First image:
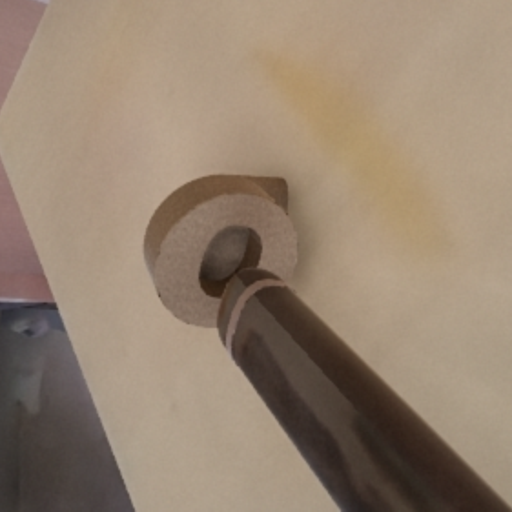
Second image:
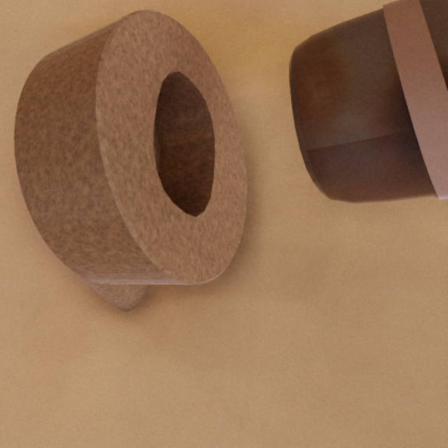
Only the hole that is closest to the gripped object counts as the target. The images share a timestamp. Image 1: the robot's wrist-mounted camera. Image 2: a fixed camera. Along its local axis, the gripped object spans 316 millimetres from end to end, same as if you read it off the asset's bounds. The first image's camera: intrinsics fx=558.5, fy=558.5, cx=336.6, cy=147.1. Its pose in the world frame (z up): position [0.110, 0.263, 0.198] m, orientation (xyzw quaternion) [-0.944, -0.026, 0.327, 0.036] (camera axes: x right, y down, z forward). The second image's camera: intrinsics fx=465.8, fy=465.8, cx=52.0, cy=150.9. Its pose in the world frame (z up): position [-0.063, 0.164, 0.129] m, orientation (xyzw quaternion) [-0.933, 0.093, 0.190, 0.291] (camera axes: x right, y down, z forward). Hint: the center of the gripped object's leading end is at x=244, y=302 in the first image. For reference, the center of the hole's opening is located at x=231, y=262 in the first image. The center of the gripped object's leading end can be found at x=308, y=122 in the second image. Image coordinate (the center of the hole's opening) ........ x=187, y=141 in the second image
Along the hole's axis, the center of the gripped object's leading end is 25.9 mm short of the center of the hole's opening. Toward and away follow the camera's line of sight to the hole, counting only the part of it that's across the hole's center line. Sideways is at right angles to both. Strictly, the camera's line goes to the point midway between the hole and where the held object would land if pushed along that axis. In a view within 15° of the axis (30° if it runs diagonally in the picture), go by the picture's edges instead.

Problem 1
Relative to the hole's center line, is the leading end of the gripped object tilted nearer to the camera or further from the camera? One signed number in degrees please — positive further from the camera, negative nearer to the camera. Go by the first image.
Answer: 1
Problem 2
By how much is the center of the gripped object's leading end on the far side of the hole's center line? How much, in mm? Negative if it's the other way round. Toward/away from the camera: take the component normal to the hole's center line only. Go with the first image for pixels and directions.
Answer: 0.7
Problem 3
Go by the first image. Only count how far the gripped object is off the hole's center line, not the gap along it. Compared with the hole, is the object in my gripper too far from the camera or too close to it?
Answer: It's too far from the camera.
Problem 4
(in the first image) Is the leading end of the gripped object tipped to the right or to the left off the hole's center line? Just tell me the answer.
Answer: Left
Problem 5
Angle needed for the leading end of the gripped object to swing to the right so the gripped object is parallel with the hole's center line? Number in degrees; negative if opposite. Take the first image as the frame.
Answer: 4
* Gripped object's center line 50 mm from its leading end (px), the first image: x=309, y=378
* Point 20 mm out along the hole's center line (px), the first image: x=248, y=286
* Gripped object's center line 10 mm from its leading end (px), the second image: x=375, y=106
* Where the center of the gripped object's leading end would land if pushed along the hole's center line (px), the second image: x=179, y=150
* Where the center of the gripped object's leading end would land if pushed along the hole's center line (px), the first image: x=222, y=270
